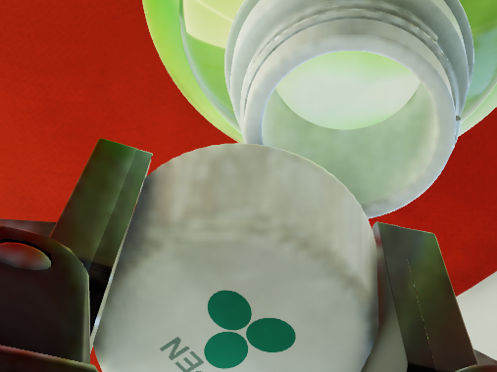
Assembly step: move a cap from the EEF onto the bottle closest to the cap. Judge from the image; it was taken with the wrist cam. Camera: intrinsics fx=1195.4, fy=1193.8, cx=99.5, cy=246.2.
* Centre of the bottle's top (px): [348, 132]
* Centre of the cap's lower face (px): [242, 255]
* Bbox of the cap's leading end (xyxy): [113, 138, 377, 360]
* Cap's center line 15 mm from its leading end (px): [232, 332]
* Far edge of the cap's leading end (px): [239, 359]
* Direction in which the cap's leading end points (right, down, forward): [0.17, -0.53, 0.83]
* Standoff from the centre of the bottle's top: 14.9 mm
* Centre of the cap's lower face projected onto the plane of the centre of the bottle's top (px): [250, 192]
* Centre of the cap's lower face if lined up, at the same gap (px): [349, 192]

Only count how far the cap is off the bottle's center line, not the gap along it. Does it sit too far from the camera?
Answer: Yes.

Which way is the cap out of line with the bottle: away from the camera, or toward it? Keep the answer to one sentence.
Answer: It is out of line away from the camera.

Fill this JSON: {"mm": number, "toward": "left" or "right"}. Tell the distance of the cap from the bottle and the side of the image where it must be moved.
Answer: {"mm": 11.4, "toward": "right"}

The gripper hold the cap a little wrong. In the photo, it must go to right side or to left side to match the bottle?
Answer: Right side
